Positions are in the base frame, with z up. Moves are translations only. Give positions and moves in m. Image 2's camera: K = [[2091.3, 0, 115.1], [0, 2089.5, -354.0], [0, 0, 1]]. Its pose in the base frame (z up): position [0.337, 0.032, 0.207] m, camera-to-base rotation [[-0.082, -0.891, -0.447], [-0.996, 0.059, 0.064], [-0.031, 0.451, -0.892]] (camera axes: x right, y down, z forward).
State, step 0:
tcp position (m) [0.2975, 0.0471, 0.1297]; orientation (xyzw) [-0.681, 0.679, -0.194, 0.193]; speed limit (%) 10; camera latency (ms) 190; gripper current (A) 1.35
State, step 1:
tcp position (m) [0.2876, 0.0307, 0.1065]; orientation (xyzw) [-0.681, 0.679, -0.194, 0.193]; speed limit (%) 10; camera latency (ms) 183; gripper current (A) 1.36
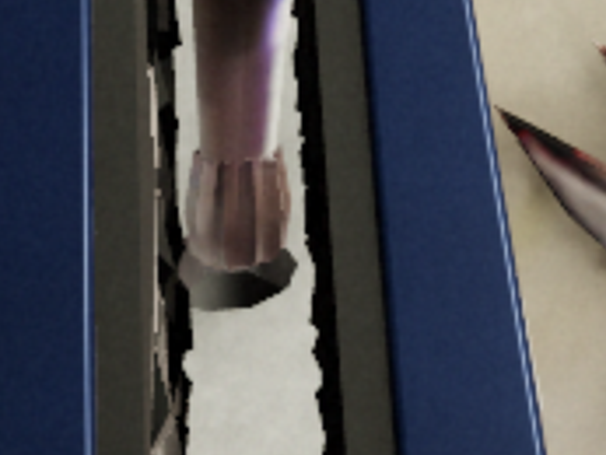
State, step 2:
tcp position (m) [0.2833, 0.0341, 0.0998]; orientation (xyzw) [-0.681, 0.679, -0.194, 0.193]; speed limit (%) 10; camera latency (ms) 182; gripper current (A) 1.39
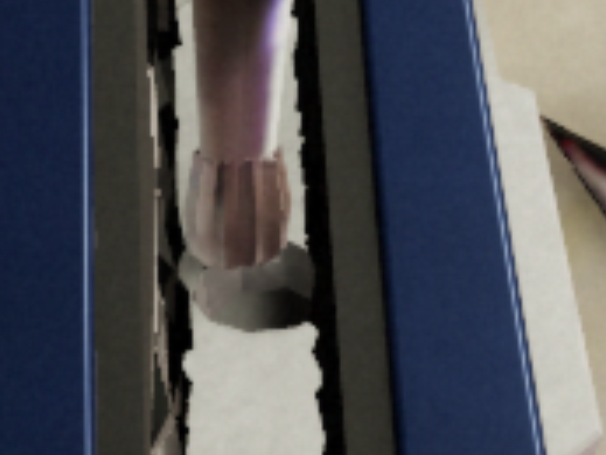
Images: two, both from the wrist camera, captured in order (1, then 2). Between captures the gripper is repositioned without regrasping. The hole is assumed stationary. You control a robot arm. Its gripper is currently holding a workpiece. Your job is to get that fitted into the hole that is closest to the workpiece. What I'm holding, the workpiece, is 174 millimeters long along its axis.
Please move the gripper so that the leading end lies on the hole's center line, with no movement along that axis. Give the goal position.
[0.2824, 0.0321, 0.1014]
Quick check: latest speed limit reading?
10%
